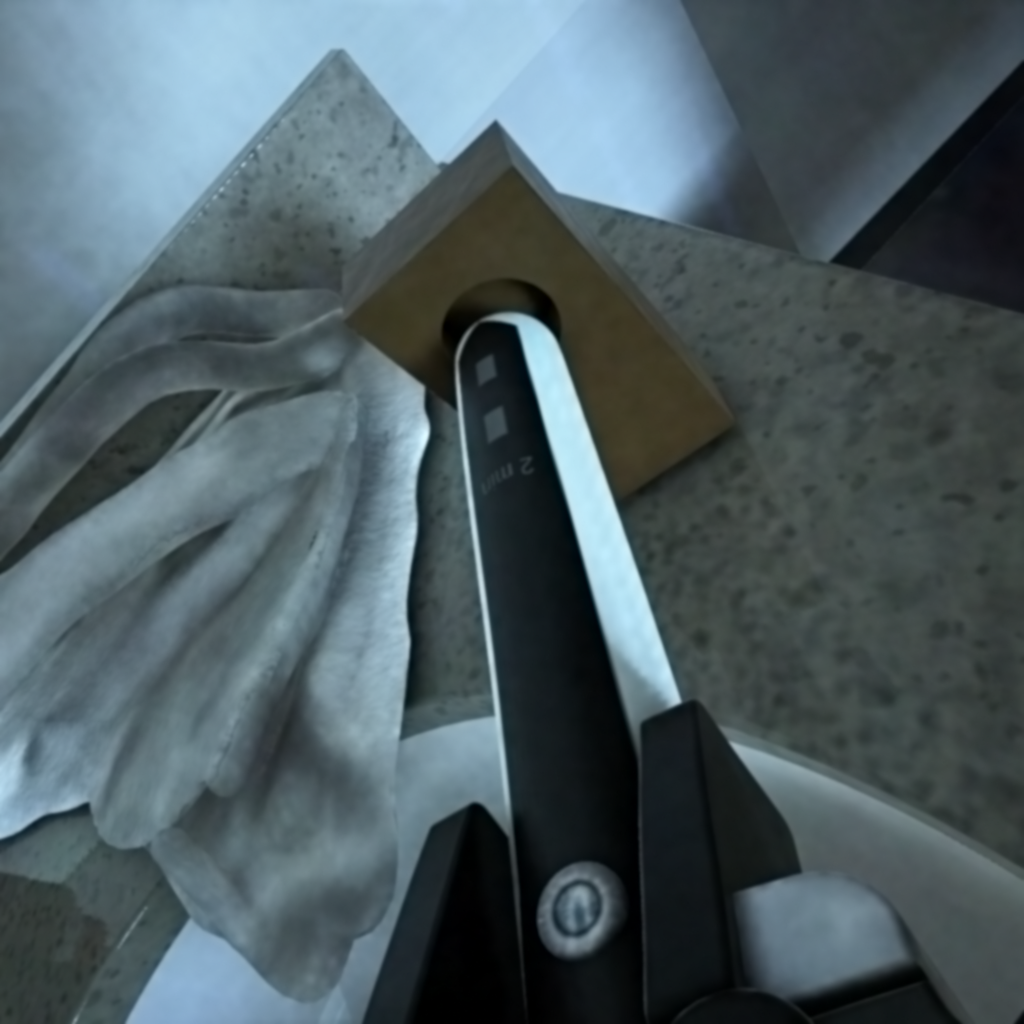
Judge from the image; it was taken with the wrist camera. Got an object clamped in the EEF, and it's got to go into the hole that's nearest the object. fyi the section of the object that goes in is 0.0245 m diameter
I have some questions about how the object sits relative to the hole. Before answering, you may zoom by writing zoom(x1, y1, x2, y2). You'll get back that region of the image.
zoom(200, 100, 740, 640)
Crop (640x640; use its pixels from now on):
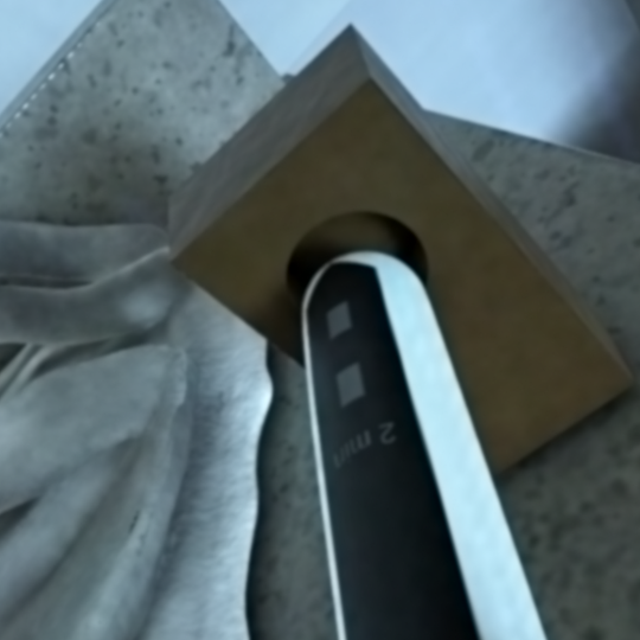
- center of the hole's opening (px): [357, 276]
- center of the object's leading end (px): [363, 303]
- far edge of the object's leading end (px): [376, 353]
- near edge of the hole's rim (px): [341, 213]
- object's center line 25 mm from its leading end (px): [379, 378]
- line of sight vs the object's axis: 31 degrees
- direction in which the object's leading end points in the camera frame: [-0.11, -0.65, 0.75]
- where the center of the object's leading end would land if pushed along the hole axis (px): [358, 283]
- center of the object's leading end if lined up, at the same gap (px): [363, 296]
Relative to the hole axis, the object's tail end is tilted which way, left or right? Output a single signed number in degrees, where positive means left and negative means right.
+1
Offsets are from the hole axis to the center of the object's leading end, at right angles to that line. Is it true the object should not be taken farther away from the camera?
Yes
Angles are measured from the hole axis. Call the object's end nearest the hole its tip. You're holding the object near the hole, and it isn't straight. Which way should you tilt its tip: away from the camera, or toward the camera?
toward
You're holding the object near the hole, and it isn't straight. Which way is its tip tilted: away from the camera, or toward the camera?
away
